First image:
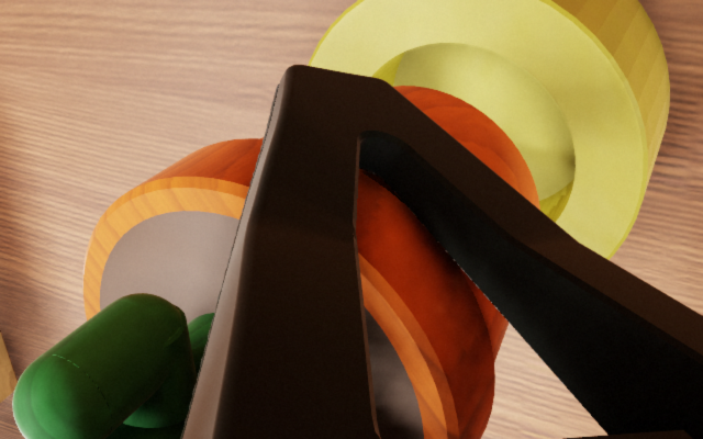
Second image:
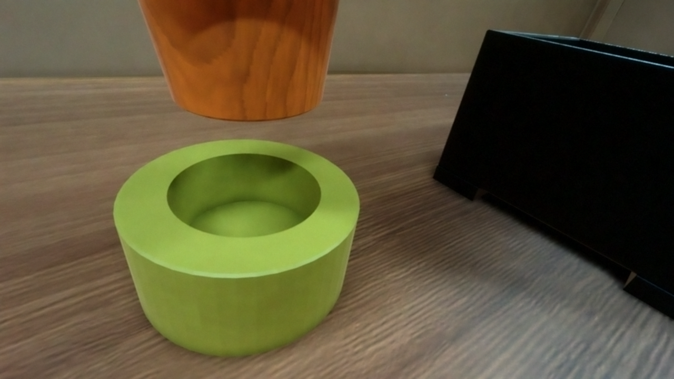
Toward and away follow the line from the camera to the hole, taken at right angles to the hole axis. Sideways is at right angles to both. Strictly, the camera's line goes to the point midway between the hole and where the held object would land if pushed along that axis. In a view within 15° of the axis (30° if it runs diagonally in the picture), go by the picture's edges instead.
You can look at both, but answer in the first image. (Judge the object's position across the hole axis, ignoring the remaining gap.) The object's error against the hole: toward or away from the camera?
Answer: Toward
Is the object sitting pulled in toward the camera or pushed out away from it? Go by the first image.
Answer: Pulled in toward the camera, 6.6 mm.
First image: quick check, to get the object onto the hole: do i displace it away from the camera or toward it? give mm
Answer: away from the camera, 6.6 mm
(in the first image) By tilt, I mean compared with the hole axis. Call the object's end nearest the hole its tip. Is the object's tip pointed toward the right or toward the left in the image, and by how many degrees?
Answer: Toward the right, 4°
